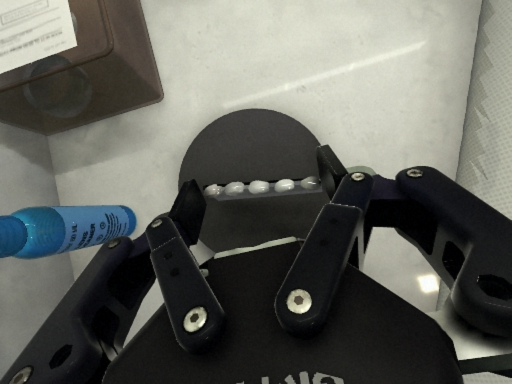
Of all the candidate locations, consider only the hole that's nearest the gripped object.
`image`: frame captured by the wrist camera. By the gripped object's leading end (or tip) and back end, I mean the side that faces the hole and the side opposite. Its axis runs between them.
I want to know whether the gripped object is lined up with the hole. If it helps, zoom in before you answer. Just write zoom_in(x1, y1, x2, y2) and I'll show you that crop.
zoom_in(100, 60, 360, 320)
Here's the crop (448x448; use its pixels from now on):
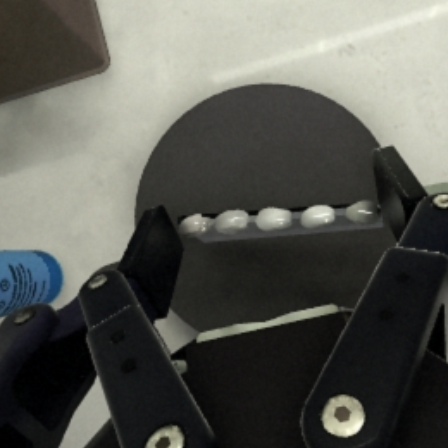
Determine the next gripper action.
Tilt the gripped object's back end 8 degrees to the right and 7 degrees toward the bottom of the picture, pivoting on its leading end. Shift the gripped object 12 mm to the left and 8 mm toward the top of the picture. Then guide it straight in.
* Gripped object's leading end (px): [288, 232]
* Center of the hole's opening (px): [262, 214]
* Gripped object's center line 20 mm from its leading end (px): [278, 224]
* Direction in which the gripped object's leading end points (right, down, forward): [0.24, 0.17, 0.96]
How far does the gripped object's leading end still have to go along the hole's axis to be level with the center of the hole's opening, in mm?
Hard to tell when looking along the axis: about 0 to 10 mm. A side view would settle it.
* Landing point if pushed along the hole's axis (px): [289, 233]
